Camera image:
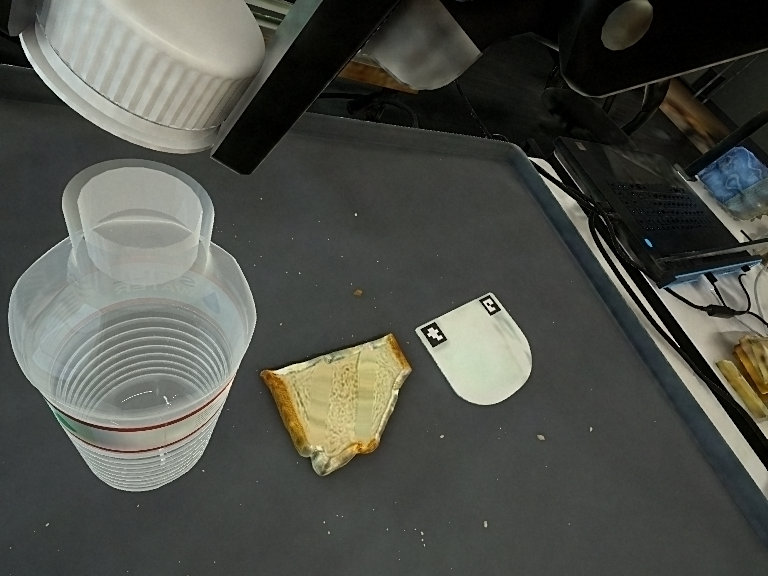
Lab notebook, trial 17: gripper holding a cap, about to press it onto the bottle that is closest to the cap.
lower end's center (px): [138, 79]
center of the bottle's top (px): [144, 205]
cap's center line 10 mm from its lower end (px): [162, 26]
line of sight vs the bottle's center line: 41 degrees
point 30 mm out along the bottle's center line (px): [139, 72]
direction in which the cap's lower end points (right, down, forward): [-0.70, 0.42, 0.58]
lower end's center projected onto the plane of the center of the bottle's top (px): [143, 206]
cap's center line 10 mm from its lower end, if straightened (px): [135, 11]
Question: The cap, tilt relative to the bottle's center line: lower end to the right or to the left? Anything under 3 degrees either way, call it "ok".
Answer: left
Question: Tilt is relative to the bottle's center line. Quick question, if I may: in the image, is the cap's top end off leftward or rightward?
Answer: It is off 18° rightward.
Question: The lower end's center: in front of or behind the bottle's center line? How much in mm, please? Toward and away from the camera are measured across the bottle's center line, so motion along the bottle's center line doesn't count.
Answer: in front, 0.1 mm
